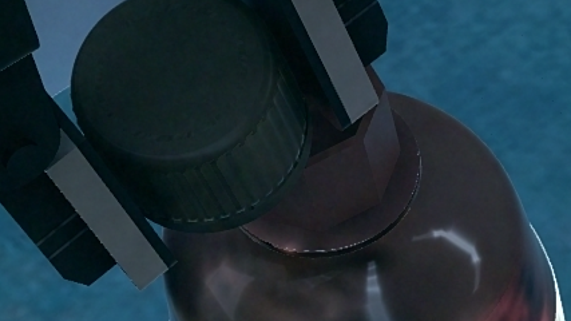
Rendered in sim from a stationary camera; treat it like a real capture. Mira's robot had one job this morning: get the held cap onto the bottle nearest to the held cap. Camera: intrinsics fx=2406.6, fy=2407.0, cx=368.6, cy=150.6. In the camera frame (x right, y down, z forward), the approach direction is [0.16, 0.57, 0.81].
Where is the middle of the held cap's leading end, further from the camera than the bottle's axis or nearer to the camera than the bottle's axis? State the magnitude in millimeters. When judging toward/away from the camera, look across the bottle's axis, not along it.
nearer, 4.9 mm
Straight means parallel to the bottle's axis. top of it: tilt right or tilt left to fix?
right
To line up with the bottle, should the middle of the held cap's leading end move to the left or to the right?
right
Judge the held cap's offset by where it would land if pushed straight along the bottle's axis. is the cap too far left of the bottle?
yes
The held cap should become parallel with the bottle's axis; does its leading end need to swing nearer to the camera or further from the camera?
nearer
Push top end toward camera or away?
away
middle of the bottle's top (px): (298, 98)
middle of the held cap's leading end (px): (209, 138)
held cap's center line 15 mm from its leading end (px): (180, 88)
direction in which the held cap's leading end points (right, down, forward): [0.20, 0.45, 0.87]
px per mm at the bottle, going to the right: 6.9
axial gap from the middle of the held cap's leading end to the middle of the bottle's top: 4.4 mm
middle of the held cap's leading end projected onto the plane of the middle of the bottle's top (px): (215, 156)
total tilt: 8°
